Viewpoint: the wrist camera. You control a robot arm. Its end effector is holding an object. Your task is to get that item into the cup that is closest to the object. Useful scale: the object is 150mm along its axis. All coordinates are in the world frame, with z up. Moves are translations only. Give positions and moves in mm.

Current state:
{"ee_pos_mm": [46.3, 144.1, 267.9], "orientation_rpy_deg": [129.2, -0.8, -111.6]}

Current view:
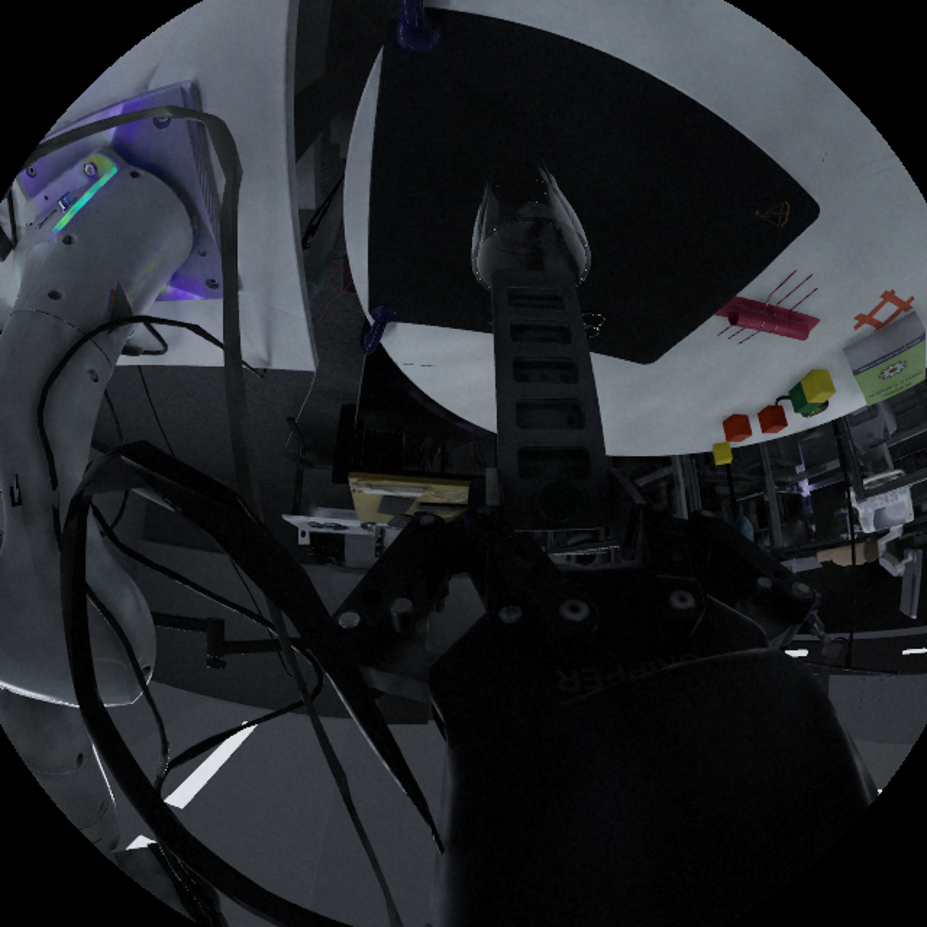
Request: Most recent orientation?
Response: [129.2, -0.8, -111.6]
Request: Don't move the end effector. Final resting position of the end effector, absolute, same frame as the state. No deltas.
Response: [46.3, 144.1, 267.9]
